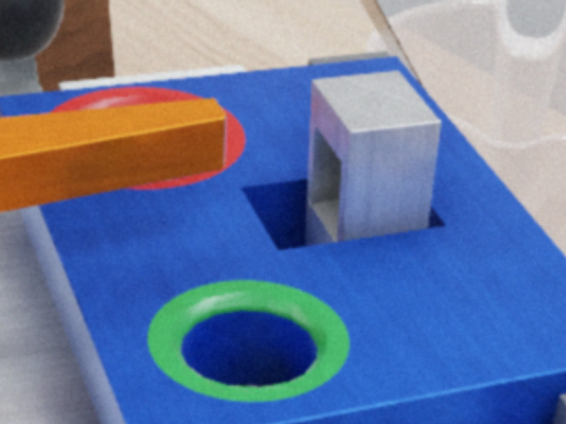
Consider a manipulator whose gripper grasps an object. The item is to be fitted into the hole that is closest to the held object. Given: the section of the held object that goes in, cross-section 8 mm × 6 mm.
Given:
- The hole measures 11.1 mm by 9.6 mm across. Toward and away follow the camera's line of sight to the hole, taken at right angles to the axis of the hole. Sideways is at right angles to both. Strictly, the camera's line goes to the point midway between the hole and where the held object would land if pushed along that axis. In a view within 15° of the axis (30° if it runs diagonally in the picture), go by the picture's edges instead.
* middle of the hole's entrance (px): [327, 185]
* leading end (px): [221, 133]
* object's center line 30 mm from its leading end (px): [9, 171]
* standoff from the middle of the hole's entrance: 16.4 mm
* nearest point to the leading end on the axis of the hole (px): [222, 198]
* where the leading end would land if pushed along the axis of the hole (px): [331, 120]
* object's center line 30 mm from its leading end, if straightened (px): [3, 158]

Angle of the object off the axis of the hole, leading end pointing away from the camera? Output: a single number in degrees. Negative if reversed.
6

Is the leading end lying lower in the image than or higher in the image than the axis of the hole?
higher

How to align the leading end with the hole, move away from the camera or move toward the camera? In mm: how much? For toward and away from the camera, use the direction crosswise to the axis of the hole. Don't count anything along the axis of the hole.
away, 5.0 mm

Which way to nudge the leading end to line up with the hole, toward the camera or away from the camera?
away

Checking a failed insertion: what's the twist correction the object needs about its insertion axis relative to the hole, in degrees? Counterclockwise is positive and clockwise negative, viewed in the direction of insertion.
6°

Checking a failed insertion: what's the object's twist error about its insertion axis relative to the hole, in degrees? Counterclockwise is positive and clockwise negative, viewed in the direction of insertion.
-6°

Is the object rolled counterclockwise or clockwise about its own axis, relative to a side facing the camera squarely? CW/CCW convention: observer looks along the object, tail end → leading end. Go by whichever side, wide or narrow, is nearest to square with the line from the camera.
clockwise

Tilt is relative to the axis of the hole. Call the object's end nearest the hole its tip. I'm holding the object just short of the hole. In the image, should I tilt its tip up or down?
Down
